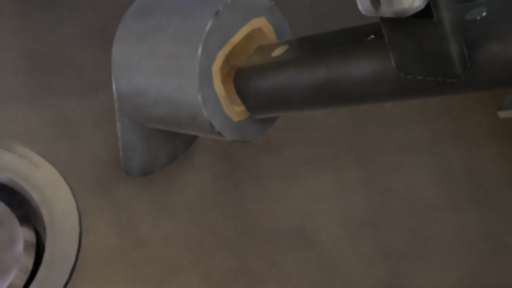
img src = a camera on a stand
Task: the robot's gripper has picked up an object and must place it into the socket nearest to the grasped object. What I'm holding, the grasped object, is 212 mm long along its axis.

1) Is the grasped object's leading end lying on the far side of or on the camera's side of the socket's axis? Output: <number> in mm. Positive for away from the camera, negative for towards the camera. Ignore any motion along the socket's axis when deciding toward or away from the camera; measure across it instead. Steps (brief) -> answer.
Leading end at (260, 80), socket at (249, 68)
Gap along the axis ≈ 4.6 mm
Pushed straight in, it lands at (250, 79)
Its miss has a component of 2.8 px away from the camera
Scale that way ≈ 1.8 px/mm
Offset = 2.8 / 1.8 = 1.6 mm
So: 1.6
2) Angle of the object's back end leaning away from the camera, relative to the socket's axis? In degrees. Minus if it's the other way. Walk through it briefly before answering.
If it were straight, the object would be seen about 50° from end-on
It's seen about 42° from end-on
Its back end leans 50 - 42 = 8° towards the camera, so its leading end points away from the camera
So: -8
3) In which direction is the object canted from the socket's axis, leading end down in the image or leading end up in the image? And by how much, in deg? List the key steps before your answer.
Leading end at (260, 80)
50 mm back along its center line: (364, 63)
If it were straight, that would be at (377, 95)
The difference has a component of 29.8 px up in the image
At about 3.1 px/mm, that's 29.8 / 3.1 = 9.6 mm
Its back end leans asin(9.6 / 50) = 11° that way, so its leading end points down in the image
So: 11° down
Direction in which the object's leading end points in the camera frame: [-0.66, 0.06, 0.75]
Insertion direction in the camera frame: [-0.76, -0.13, 0.64]
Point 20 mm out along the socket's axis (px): (292, 73)
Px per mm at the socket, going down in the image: 2.8
